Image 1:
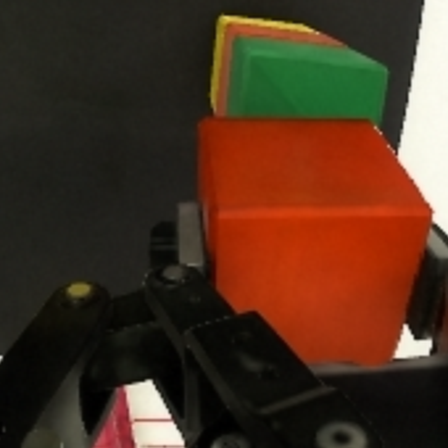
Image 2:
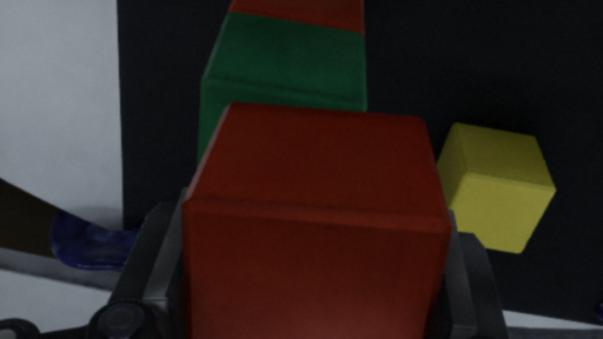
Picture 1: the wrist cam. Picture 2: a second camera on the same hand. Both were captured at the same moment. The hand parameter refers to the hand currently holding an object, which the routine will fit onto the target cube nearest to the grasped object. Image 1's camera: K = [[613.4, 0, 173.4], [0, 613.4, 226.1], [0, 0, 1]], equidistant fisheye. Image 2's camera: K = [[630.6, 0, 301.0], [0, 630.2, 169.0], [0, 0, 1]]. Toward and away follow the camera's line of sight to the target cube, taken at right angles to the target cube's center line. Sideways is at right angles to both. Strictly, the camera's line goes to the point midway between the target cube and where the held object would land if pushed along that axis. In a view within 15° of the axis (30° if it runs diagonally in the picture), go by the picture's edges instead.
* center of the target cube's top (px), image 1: [311, 130]
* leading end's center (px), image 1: [282, 193]
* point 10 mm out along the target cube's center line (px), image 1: [318, 138]
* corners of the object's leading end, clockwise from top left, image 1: [199, 115], [372, 117], [349, 259], [198, 261]
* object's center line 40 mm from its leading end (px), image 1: [306, 276]
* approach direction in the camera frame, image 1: [0.00, -0.41, 0.91]
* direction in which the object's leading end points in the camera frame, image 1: [0.00, -0.55, 0.84]
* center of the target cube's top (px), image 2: [274, 159]
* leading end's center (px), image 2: [318, 192]
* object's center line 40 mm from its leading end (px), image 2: [311, 288]
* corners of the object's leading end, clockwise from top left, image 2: [227, 99], [424, 115], [397, 274], [226, 259]
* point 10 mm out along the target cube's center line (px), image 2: [271, 179]
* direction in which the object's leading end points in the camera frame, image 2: [0.06, -0.47, 0.88]
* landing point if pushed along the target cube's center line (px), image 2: [322, 132]
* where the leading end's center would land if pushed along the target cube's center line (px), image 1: [268, 163]
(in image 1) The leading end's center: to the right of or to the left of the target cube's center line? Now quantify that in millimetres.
left, 18 mm
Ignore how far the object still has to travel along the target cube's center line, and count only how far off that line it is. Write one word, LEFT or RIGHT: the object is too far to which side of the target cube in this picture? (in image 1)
LEFT
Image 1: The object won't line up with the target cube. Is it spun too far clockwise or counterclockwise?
It's spun 5° too far counterclockwise.
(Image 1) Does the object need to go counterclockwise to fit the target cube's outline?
No
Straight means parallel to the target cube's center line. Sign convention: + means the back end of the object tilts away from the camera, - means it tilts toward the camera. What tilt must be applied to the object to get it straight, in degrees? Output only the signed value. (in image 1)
-8
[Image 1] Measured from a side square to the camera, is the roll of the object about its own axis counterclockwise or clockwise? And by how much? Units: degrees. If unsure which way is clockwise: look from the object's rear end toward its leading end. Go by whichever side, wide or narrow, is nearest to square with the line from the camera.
clockwise, 19 degrees
